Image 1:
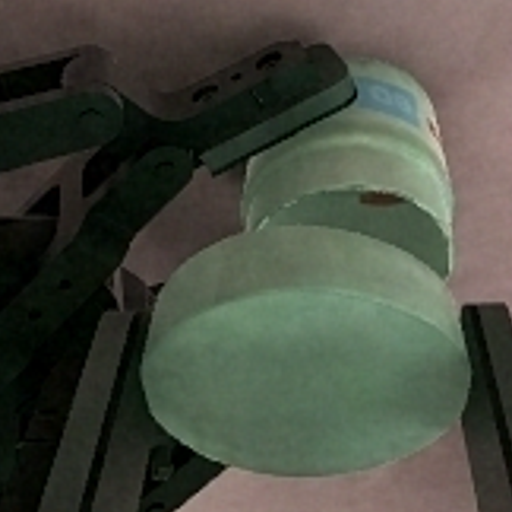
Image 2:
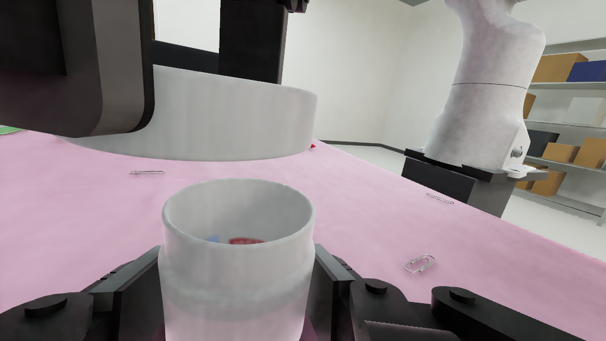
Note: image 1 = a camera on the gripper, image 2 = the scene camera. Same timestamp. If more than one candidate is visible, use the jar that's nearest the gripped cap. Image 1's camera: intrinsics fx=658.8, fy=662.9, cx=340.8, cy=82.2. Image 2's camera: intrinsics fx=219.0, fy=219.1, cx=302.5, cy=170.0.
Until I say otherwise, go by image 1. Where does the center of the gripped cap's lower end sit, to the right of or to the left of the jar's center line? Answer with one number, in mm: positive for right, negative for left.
-8.0

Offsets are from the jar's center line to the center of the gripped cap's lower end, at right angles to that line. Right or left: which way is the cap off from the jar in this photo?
It's off to the left.

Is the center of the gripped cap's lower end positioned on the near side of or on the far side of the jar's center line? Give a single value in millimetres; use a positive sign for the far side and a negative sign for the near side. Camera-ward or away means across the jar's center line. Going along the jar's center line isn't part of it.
-7.9

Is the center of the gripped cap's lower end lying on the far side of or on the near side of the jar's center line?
near side

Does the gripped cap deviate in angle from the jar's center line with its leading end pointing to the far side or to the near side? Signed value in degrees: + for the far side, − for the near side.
-0.5
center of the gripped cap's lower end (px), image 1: (306, 327)
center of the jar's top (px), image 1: (347, 263)
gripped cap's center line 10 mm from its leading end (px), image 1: (305, 379)
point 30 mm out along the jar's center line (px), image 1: (351, 396)
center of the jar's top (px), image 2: (244, 201)
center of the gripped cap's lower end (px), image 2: (207, 133)
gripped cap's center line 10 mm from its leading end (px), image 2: (207, 92)
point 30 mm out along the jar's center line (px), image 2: (250, 104)
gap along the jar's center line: 21.5 mm
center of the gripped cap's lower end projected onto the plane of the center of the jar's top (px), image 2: (207, 207)
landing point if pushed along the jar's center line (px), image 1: (309, 238)
